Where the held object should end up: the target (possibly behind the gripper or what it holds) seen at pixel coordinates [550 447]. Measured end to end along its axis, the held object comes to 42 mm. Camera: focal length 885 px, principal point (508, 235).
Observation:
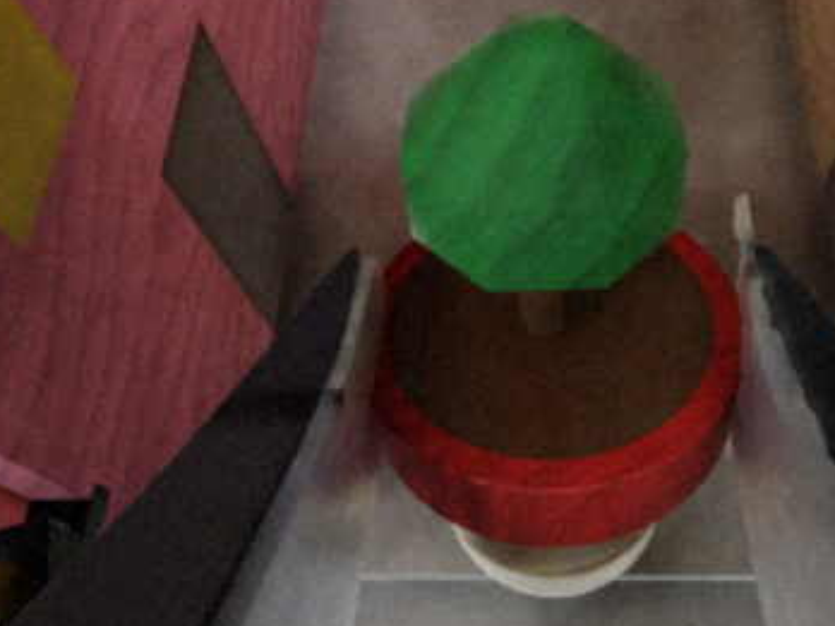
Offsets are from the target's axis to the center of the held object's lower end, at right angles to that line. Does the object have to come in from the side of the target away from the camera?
Yes

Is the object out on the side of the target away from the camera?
Yes

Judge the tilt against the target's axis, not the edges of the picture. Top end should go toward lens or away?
toward

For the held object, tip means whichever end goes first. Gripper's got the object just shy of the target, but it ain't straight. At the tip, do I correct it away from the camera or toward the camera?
Away

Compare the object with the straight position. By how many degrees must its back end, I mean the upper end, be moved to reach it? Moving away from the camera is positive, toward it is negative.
-16.0°

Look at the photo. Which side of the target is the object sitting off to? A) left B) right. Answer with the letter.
B
